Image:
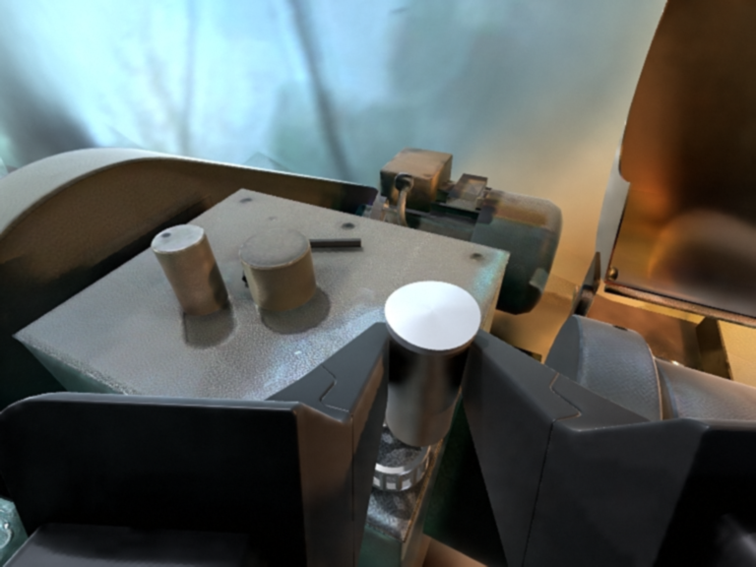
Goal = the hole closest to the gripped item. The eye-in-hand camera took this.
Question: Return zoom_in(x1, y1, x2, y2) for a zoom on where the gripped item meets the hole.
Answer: zoom_in(280, 270, 550, 540)
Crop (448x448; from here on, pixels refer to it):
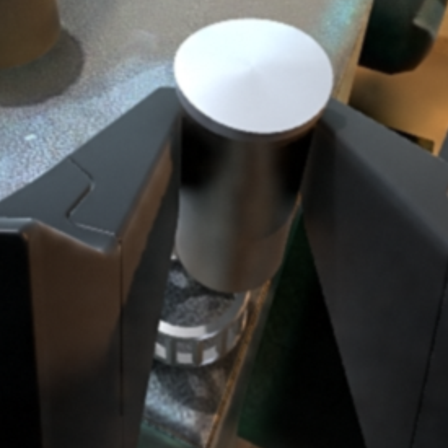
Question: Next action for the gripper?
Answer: Move the gripped item 0.77 cm to the left and 0.10 cm toward the viewer. Then guide it straight in.
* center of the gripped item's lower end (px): [229, 242]
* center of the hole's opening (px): [187, 274]
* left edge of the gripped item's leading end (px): [175, 237]
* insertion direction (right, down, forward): [0.02, 0.76, 0.65]
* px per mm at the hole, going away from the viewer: 4.9
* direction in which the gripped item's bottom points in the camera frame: [0.00, 0.75, 0.66]
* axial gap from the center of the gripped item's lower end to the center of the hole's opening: 1.15 cm
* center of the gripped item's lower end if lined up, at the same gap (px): [187, 243]
